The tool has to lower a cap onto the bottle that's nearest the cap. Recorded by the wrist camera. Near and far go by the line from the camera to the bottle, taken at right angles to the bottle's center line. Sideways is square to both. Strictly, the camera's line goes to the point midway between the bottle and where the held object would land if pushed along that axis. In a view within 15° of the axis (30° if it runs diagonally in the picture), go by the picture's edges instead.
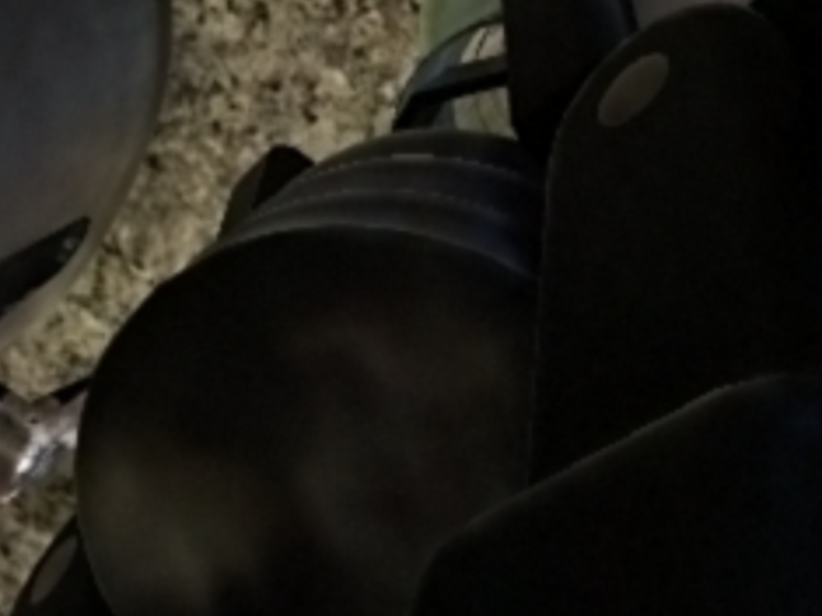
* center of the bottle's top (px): (492, 200)
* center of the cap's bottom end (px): (459, 359)
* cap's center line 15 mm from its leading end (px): (388, 506)
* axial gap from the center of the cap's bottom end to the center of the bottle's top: 33 mm
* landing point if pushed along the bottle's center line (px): (540, 202)
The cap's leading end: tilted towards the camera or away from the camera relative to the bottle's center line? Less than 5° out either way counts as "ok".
ok
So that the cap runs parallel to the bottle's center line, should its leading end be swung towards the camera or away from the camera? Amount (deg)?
away, 1°
